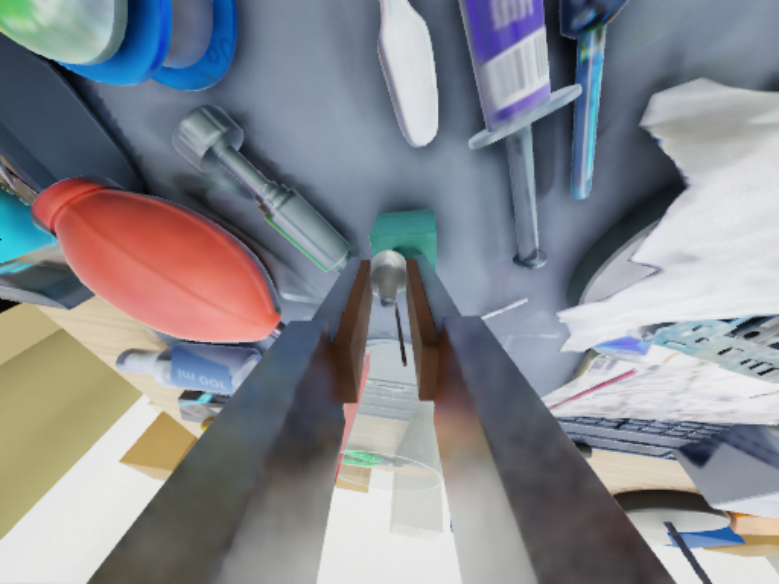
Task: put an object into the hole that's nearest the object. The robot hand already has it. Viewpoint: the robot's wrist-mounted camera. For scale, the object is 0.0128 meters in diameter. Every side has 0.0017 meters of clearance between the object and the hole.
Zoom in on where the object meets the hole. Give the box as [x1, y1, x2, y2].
[290, 160, 490, 360]
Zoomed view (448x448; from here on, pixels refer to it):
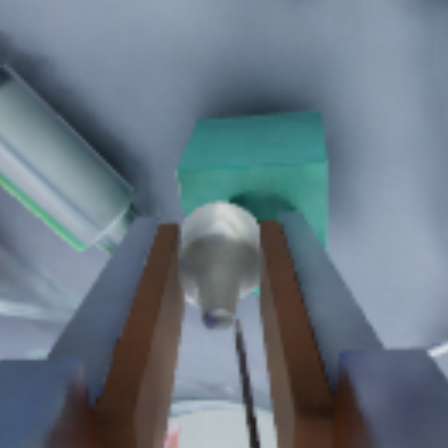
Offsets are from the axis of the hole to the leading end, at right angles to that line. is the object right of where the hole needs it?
no
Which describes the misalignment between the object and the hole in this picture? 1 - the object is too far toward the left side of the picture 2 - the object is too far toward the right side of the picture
1
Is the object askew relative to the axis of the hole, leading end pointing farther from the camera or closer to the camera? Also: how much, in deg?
Closer, 1°
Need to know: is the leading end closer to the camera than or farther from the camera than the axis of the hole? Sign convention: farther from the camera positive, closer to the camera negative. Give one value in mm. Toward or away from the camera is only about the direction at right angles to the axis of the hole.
-6.1
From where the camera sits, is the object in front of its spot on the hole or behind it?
in front
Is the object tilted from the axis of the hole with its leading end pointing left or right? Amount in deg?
Left, 6°
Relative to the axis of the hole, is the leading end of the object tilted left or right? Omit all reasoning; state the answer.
Left
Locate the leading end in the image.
x=220, y=237
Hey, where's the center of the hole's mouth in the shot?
x=258, y=228
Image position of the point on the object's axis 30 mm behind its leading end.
x=215, y=378
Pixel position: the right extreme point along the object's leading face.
x=260, y=241
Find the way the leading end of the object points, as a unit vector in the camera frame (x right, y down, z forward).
[0.02, -0.64, 0.77]
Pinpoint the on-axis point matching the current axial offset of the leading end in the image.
x=252, y=273
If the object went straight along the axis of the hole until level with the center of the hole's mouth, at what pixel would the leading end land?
x=230, y=195
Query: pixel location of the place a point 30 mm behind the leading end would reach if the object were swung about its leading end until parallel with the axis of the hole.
x=190, y=372
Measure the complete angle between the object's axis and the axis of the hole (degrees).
6°
